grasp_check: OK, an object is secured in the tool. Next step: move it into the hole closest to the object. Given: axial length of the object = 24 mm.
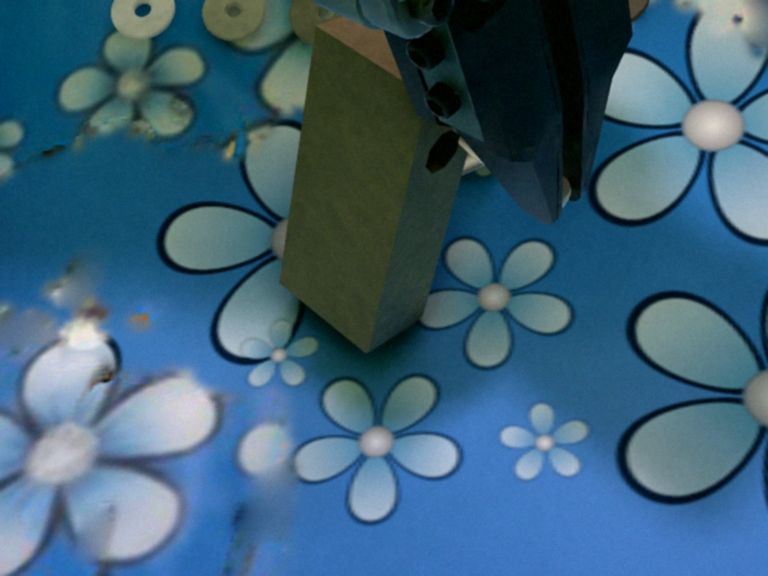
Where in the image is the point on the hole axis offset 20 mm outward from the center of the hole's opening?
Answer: (523, 204)
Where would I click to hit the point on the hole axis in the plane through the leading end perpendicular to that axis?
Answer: (453, 157)
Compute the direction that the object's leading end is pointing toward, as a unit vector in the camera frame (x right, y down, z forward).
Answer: [-0.73, -0.55, 0.41]
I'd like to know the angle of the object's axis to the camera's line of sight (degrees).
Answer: 64.6
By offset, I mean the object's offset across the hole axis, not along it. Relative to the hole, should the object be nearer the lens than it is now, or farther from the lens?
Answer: Farther
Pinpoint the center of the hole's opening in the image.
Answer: (443, 151)
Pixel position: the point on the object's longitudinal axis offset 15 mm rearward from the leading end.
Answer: (526, 176)
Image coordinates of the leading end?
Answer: (464, 137)
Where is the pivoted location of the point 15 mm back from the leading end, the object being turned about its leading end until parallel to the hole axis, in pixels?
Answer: (525, 176)
